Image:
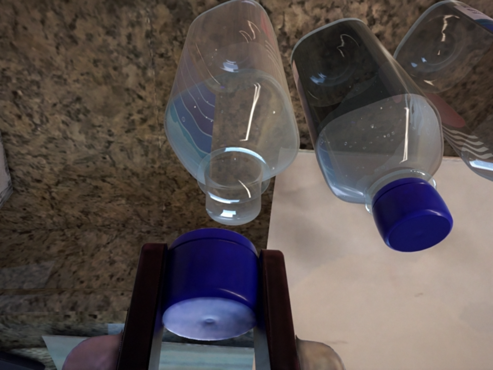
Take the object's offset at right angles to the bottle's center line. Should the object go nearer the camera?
No
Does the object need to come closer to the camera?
No.
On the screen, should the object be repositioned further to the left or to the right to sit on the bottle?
It should be repositioned further to the right.
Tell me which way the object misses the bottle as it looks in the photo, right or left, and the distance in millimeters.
Left, 6.8 millimeters
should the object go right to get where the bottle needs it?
yes
